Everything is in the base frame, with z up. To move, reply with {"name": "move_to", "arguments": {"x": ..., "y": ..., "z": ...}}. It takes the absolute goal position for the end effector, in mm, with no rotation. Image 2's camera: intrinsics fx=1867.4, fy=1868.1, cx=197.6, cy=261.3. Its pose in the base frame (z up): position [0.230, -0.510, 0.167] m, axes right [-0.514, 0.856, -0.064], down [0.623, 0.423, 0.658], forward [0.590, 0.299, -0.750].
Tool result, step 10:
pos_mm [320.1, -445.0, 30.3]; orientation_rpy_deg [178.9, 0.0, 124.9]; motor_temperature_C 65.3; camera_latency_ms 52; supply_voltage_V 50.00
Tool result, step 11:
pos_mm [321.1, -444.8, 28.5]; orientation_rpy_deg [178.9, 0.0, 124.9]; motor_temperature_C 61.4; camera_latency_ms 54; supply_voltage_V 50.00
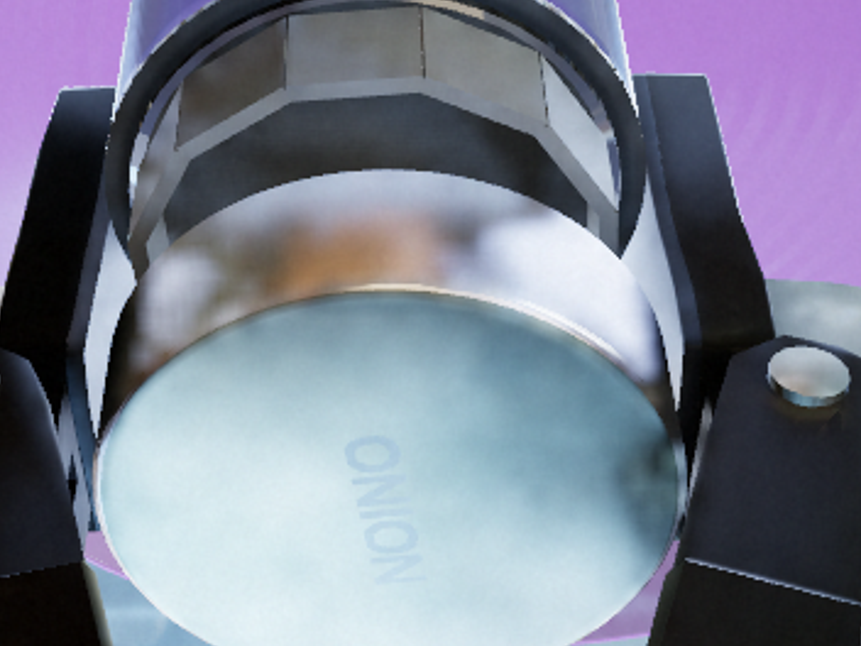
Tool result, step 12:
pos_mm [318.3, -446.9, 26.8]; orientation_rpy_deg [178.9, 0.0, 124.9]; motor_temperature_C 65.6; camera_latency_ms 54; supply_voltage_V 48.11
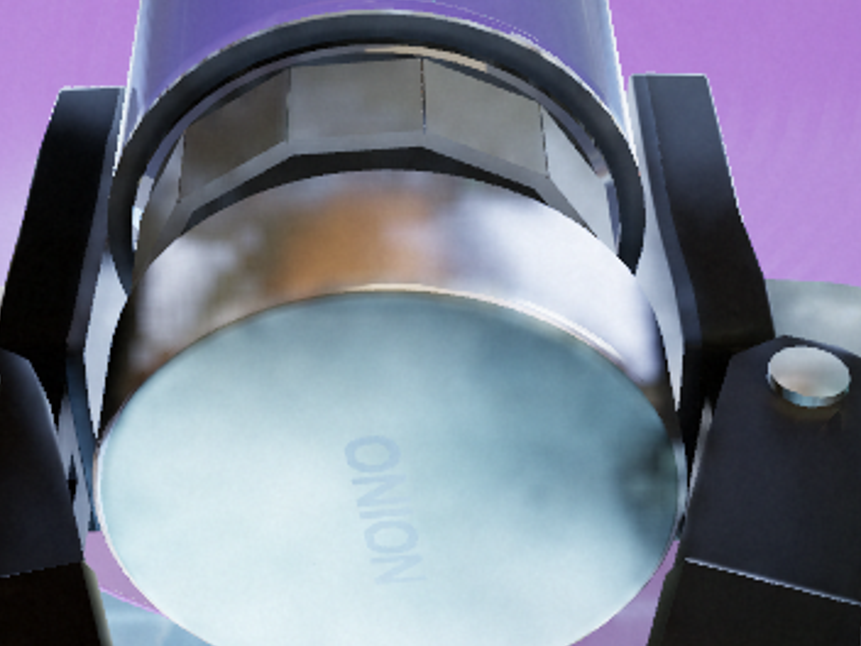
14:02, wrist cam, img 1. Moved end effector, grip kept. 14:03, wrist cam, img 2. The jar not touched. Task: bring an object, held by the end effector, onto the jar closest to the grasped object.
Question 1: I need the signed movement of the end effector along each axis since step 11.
[-2.8, -2.1, -1.7]
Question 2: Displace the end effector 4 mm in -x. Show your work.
Now at [318.3, -446.9, 26.8]
Move by [-4.0, 0.0, 0.0]
x: 318.3 - 4.0 = 314.3
y: -446.9 + 0.0 = -446.9
z: 26.8 + 0.0 = 26.8
Answer: {"name": "move_to", "arguments": {"x": 314.3, "y": -446.9, "z": 26.8}}
